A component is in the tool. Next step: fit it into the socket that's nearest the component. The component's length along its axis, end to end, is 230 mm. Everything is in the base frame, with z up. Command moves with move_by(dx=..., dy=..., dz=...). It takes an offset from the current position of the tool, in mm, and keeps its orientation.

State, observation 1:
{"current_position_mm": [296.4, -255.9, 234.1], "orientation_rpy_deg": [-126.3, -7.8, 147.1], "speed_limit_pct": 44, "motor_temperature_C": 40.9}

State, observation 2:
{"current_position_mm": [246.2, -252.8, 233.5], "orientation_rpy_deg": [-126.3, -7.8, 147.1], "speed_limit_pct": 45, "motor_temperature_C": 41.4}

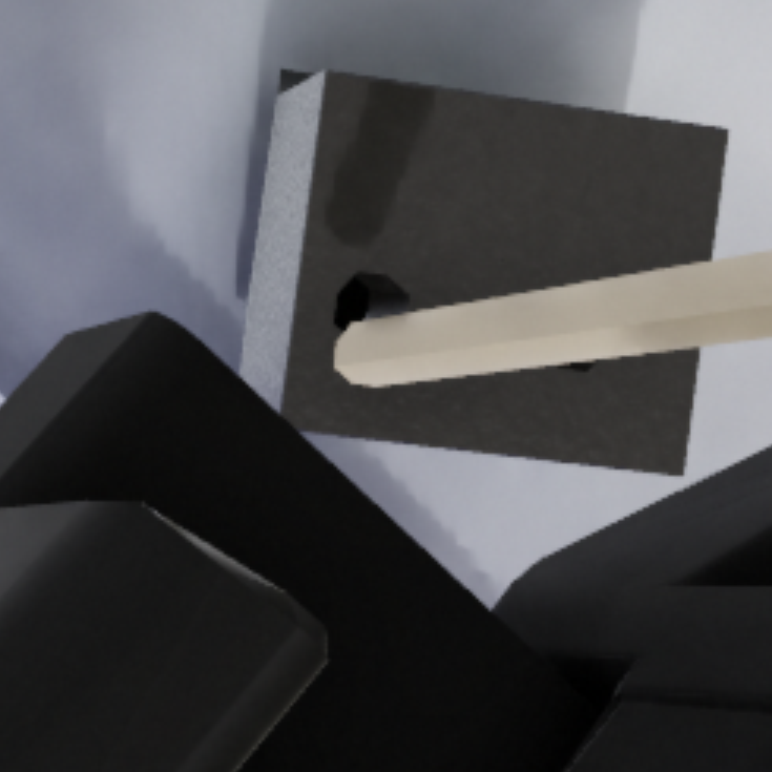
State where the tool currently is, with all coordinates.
[246.2, -252.8, 233.5]
